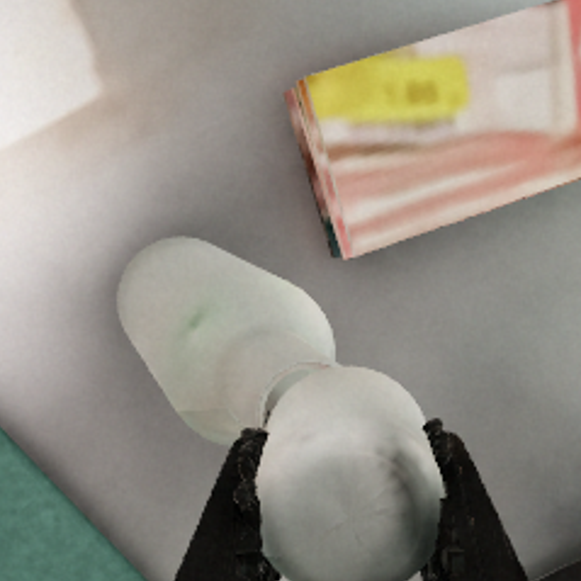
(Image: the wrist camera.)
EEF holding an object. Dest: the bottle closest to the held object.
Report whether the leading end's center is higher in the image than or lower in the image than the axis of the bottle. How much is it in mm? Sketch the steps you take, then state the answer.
Leading end at (346, 445), bottle at (307, 413)
Gap along the axis ≈ 20.0 mm
Pushed straight on, it lands at (307, 410)
Its miss has a component of 2.3 px toward the top of the picture
Scale that way ≈ 5.95 px/mm
Offset = 2.3 / 5.95 = 0.4 mm
=> 0.4 mm higher

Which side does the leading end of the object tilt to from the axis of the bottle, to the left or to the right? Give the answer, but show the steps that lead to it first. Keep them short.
Leading end at (346, 445)
20 mm back along its center line: (348, 496)
If it were straight, that would be at (397, 490)
The difference has a component of 47.3 px to the left
At about 7.61 px/mm, that's 47.3 / 7.61 = 6.2 mm
Its back end leans asin(6.2 / 20) = 18° that way, so its leading end points to the right
=> Right

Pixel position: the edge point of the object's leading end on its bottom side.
(346, 522)

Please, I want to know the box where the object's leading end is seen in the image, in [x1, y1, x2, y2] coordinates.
[264, 366, 428, 521]

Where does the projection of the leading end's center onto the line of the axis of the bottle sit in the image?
(347, 448)
